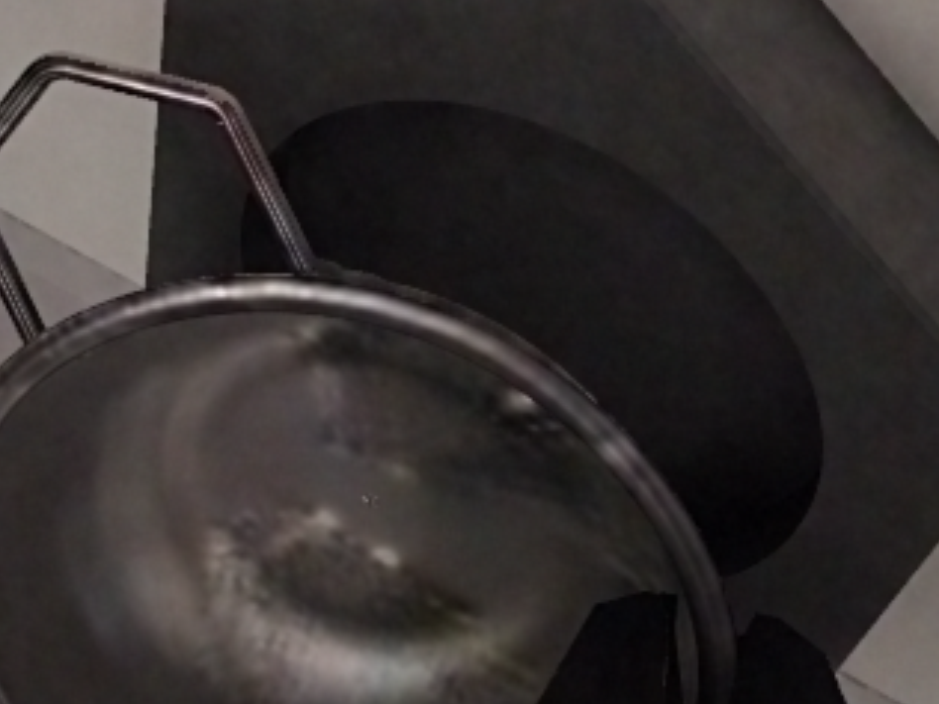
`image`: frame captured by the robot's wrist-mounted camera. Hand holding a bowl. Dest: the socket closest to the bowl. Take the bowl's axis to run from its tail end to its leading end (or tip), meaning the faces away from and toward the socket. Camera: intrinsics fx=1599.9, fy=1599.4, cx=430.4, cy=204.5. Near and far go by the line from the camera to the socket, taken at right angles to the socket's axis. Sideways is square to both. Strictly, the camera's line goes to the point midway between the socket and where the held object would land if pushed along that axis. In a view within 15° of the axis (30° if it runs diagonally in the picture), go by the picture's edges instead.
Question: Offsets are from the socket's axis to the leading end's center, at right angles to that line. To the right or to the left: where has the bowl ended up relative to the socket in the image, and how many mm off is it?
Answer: To the left, 5.4 mm
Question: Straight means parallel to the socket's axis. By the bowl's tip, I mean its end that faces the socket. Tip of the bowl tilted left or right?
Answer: Left
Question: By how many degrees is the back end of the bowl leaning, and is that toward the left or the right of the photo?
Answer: 8°, toward the right.
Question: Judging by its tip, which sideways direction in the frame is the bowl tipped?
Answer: Left
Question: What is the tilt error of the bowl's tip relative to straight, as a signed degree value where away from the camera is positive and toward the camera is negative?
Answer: +20°
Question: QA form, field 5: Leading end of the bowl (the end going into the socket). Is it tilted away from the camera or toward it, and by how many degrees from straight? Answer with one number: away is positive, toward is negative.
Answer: 20°
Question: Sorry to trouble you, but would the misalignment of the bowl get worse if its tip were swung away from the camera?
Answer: Yes
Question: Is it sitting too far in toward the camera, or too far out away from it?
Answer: Too far out away from it
